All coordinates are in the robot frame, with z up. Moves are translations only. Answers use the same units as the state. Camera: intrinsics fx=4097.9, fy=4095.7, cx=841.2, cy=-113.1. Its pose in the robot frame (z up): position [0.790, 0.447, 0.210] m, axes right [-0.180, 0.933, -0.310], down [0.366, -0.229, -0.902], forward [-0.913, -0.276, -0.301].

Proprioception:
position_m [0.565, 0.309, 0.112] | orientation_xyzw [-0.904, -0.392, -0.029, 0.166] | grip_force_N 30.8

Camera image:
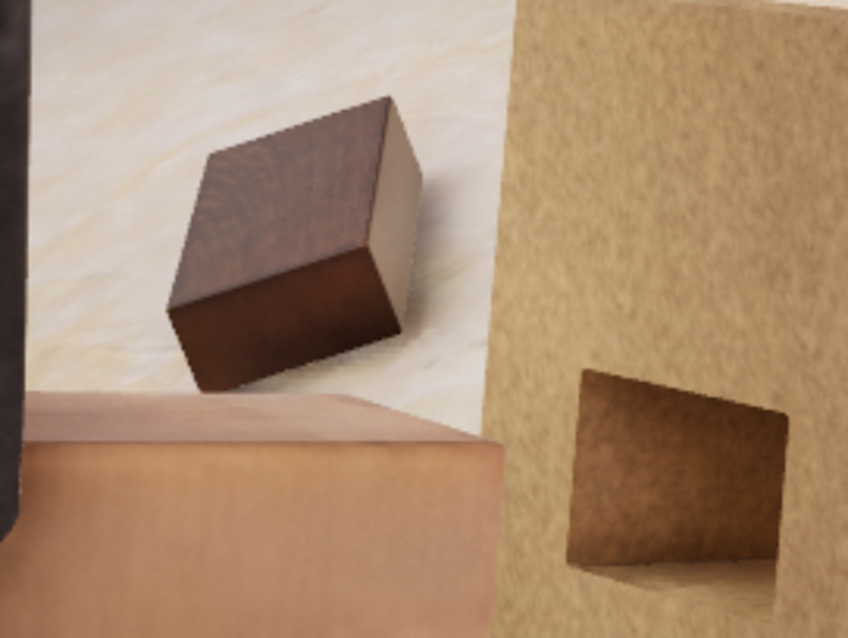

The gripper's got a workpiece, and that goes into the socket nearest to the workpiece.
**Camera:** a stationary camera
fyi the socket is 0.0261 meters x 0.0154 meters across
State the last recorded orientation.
[-0.904, -0.392, -0.029, 0.166]
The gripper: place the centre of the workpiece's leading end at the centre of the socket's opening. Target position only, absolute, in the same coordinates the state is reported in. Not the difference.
[0.549, 0.321, 0.102]
